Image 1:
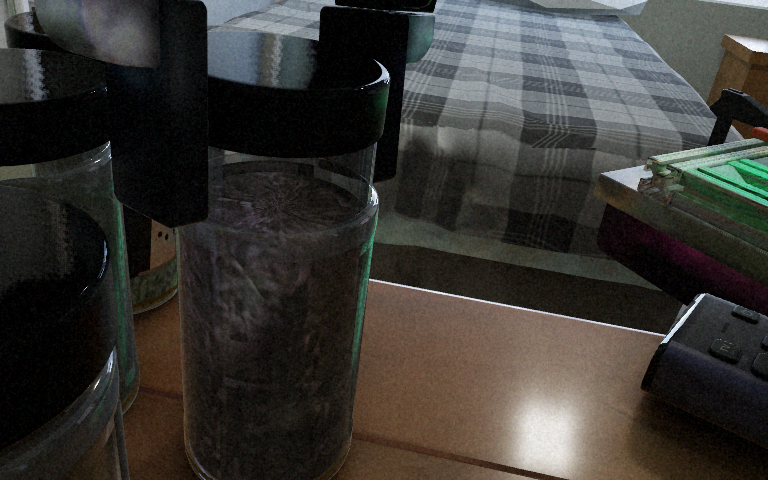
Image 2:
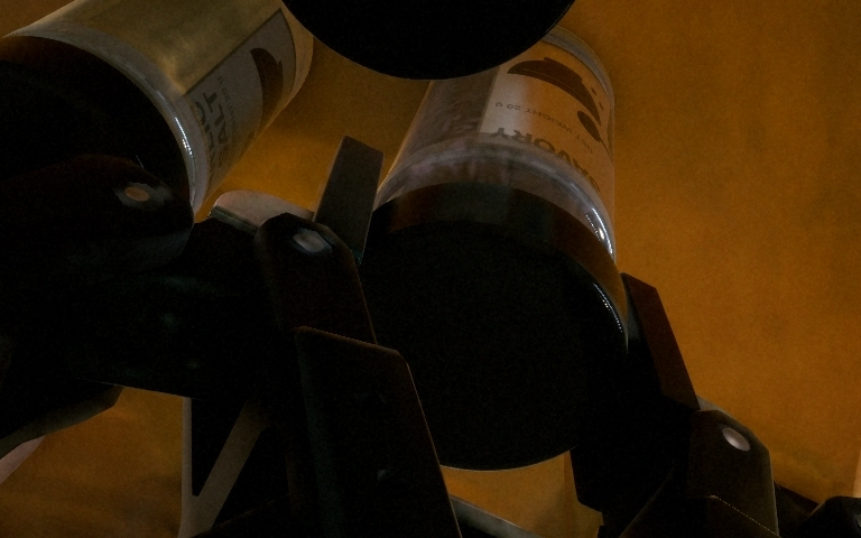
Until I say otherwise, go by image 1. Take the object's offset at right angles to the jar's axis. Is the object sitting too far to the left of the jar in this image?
Yes
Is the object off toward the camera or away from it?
away
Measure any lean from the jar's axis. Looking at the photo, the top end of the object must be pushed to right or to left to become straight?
left
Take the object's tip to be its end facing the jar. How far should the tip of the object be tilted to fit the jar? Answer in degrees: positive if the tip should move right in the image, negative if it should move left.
+2°
